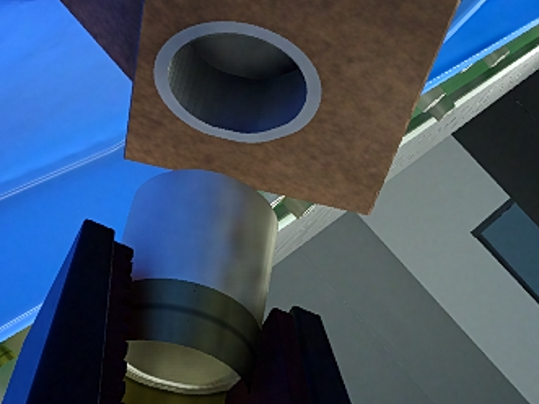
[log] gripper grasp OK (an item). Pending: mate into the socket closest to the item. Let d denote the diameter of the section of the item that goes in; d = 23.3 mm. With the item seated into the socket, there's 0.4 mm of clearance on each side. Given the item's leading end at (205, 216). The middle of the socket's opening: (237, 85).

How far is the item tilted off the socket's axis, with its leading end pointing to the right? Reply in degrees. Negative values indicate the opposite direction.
0
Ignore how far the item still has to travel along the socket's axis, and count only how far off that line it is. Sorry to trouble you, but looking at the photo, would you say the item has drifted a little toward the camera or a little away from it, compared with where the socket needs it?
away
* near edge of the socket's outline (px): (248, 35)
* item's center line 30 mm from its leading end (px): (167, 385)
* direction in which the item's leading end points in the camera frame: [0.16, -0.74, 0.65]
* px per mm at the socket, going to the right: 5.9
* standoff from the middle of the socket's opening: 26 mm
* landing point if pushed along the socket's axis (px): (233, 96)
